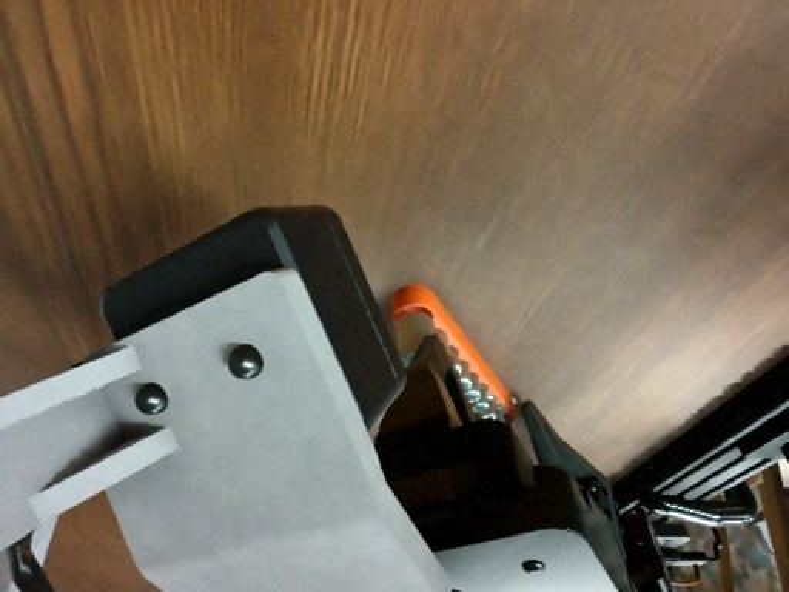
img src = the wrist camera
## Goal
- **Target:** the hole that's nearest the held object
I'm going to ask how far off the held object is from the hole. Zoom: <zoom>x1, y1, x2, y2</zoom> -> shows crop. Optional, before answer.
<zoom>340, 240, 500, 400</zoom>
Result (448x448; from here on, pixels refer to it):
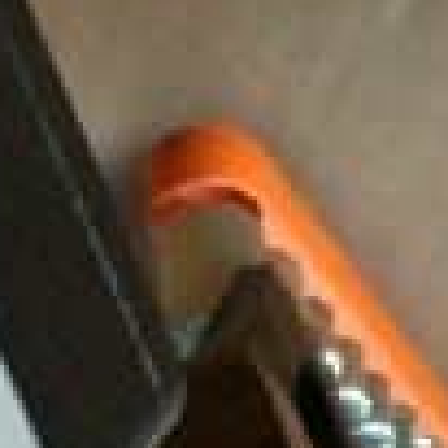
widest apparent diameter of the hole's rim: 108 px
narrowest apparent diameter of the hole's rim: 67 px
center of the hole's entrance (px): [207, 219]
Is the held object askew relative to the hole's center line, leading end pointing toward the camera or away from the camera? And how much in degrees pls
away, 2 degrees
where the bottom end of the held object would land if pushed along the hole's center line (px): [208, 219]
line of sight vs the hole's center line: 51 degrees
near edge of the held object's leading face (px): [206, 198]
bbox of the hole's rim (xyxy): [154, 184, 261, 252]
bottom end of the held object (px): [209, 234]
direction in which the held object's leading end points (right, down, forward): [-0.05, -0.72, 0.70]
